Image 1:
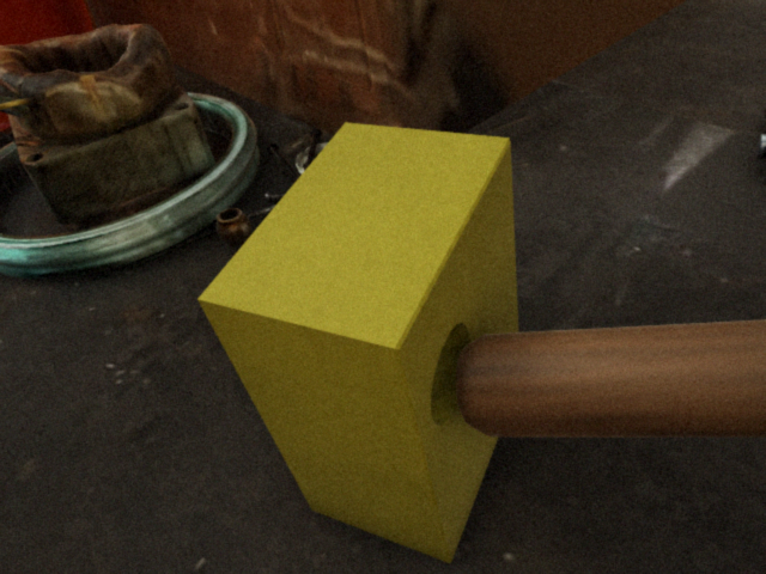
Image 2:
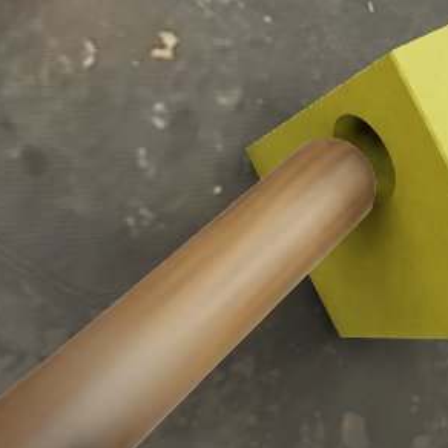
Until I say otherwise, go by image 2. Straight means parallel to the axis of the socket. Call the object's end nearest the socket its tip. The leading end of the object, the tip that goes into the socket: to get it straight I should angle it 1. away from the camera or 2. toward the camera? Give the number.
2
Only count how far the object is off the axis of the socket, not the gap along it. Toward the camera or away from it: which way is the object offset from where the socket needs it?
Away
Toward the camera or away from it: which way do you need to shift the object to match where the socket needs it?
Toward
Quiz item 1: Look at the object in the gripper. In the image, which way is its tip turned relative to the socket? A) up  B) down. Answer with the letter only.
A
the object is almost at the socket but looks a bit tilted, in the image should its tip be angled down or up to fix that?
its tip should be angled down.
